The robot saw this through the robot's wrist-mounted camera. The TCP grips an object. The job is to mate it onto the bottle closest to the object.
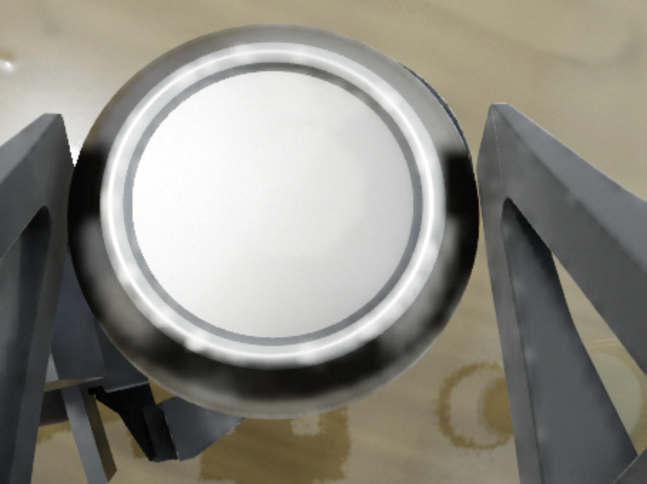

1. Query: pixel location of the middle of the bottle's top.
(327, 174)
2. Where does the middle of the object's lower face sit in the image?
(273, 217)
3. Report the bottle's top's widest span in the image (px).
298
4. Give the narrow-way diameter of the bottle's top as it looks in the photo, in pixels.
278
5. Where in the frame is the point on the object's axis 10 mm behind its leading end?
(272, 202)
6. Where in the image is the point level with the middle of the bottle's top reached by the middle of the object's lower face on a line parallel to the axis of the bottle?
(273, 248)
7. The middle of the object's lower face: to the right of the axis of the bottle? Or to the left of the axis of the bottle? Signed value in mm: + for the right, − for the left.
-10.7
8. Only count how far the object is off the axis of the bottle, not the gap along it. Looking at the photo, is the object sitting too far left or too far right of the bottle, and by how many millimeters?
Too far left, 10.7 mm
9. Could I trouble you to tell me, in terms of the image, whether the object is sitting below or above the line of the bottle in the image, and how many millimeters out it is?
Below, 14.9 mm
